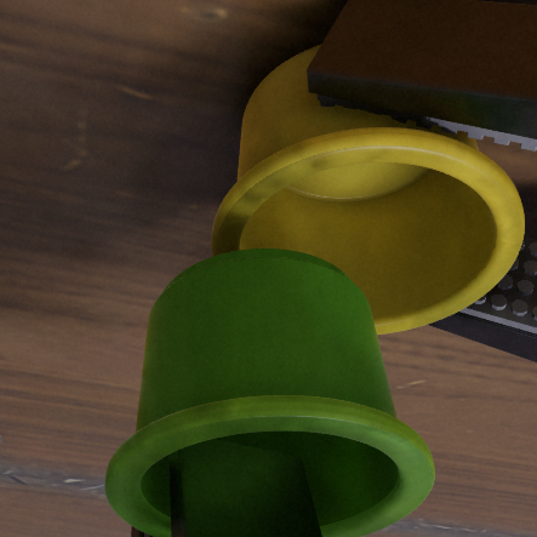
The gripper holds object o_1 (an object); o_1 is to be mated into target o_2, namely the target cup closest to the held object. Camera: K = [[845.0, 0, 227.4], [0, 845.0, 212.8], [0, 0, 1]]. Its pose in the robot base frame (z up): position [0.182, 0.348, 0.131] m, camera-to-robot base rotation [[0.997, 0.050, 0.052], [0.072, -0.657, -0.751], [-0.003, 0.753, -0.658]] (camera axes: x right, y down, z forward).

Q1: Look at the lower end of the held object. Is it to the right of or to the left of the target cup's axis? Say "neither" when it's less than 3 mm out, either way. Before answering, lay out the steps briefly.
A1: Leading end at [258, 310], target cup at [365, 253]
Gap along the axis ≈ 6.2 mm
Pushed straight in, it lands at [257, 283]
Its miss has a component of 109.7 px to the left
Scale that way ≈ 5.55 px/mm
Offset = 109.7 / 5.55 = 19.8 mm
Final answer: Left
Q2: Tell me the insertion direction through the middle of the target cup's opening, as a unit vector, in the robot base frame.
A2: [0.00, 0.00, -1.00]
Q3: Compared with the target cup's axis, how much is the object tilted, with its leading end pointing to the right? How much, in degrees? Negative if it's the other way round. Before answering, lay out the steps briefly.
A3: Leading end at [258, 310]
30 mm back along its center line: [268, 468]
If it were straight, that would be at [262, 469]
The difference has a component of 5.9 px to the right
At about 6.36 px/mm, that's 5.9 / 6.36 = 0.9 mm
Its rear end leans asin(0.9 / 30) = 2° that way, so its leading end points to the left
Final answer: -2
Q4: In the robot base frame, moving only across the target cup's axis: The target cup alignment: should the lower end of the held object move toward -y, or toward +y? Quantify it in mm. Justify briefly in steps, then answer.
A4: Move to the right ≈ 19.8 mm, along [0.98, 0.19, 0.00]
Move further from the camera ≈ -6.4 mm, along [0.19, -0.98, 0.00]
y: 19.8 × 0.19 + -6.4 × -0.98 = 10.0 mm
Final answer: 10.0 mm +y
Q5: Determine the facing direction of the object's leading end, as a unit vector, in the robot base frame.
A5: [-0.03, -0.01, -1.00]
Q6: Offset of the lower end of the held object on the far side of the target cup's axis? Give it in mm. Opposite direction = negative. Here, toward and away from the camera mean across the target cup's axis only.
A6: 6.4
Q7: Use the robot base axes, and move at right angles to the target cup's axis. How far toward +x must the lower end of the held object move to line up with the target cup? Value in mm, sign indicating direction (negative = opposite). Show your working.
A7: Move to the right ≈ 19.8 mm, along [0.98, 0.19, 0.00]
Move further from the camera ≈ -6.4 mm, along [0.19, -0.98, 0.00]
x: 19.8 × 0.98 + -6.4 × 0.19 = 18.2 mm
Final answer: 18.2
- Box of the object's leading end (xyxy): [157, 247, 359, 363]
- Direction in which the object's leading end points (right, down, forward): [-0.03, -0.75, 0.66]
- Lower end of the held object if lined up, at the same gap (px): [369, 281]
